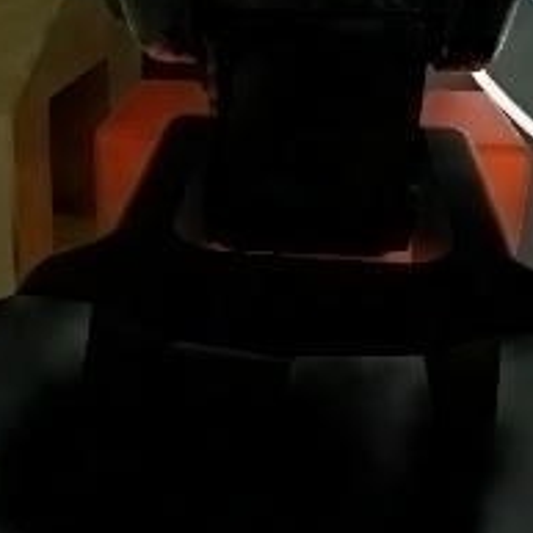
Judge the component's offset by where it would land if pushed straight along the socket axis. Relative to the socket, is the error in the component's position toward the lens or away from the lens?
Away from the lens

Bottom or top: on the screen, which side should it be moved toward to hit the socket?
top

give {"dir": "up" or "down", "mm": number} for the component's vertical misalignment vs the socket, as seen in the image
{"dir": "down", "mm": 2.7}

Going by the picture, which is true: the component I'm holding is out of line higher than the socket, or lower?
lower
